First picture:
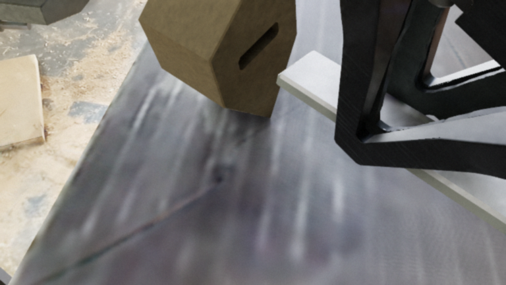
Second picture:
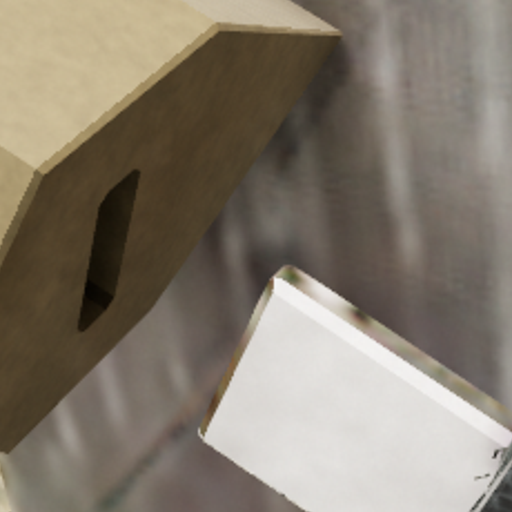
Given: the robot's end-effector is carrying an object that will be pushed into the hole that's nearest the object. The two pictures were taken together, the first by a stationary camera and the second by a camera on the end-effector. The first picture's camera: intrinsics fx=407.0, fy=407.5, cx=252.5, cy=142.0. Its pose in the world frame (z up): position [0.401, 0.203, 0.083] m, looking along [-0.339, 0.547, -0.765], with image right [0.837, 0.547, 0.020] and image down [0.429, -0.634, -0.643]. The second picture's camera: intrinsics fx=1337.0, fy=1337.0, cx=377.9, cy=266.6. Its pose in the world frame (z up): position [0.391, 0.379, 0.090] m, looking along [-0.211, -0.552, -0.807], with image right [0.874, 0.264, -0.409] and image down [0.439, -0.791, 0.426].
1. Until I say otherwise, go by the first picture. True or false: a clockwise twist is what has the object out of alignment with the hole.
True

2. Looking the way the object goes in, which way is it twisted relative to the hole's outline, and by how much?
Clockwise, 18°

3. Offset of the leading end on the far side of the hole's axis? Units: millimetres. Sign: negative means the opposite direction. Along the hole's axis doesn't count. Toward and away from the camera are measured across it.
-1

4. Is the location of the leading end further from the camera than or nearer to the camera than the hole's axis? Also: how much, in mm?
Nearer, 1 mm

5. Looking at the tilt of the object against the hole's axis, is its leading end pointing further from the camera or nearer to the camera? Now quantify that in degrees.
0 deg

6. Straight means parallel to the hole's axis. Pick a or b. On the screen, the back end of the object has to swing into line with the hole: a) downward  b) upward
b
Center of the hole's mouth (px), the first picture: [259, 46]
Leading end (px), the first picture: [293, 64]
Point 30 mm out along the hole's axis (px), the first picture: [331, 84]
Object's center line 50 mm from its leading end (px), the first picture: [427, 154]
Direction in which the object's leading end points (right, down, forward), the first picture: [-0.72, -0.58, 0.38]
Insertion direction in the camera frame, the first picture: [-0.76, -0.50, 0.40]
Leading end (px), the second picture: [234, 346]
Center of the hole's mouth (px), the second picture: [107, 255]
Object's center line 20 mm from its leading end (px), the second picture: [412, 464]
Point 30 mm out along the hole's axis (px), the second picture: [368, 428]
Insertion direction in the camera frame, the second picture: [-0.83, -0.53, 0.14]
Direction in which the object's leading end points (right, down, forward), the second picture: [-0.83, -0.55, 0.06]
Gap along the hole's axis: 15 mm
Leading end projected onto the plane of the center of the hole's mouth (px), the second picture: [104, 260]
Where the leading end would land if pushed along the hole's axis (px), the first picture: [258, 46]
